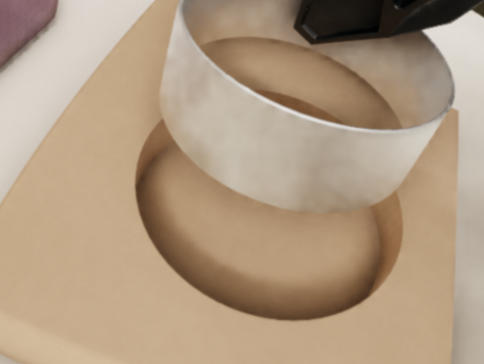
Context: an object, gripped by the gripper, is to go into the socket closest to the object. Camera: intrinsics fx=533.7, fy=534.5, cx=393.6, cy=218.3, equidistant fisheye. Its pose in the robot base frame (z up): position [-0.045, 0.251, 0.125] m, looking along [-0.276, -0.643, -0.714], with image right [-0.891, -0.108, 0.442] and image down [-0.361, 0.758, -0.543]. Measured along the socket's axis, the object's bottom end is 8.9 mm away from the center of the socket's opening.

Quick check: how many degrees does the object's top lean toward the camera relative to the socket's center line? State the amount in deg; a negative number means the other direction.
-5

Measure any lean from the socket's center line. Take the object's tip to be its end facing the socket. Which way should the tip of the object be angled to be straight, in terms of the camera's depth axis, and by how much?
Away from the camera, 5°

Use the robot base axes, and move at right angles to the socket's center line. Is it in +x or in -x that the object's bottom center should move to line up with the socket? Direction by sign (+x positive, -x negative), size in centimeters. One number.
-0.30

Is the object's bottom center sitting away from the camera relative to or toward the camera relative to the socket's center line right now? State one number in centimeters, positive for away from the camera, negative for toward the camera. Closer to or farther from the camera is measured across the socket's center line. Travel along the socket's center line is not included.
+1.05

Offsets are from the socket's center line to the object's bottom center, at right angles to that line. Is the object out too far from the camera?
Yes

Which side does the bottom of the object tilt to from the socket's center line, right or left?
Right

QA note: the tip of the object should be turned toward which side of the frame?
Left

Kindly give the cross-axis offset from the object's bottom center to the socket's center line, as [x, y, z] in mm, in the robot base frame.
[-3.0, 10.7, 0.0]

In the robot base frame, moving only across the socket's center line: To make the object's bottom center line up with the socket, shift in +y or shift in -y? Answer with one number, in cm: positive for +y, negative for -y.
+1.07

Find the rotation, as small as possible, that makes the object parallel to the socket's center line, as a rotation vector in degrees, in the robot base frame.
[-5, -2, 0]
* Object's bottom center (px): (290, 110)
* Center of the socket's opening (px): (276, 188)
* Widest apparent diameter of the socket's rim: 278 px
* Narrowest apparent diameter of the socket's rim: 217 px
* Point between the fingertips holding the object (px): (306, 28)
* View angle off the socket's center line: 40 deg
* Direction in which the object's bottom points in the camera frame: [-0.42, 0.62, 0.66]
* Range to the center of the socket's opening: 9.6 cm
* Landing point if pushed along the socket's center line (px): (276, 142)
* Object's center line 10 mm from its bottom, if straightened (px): (309, 69)
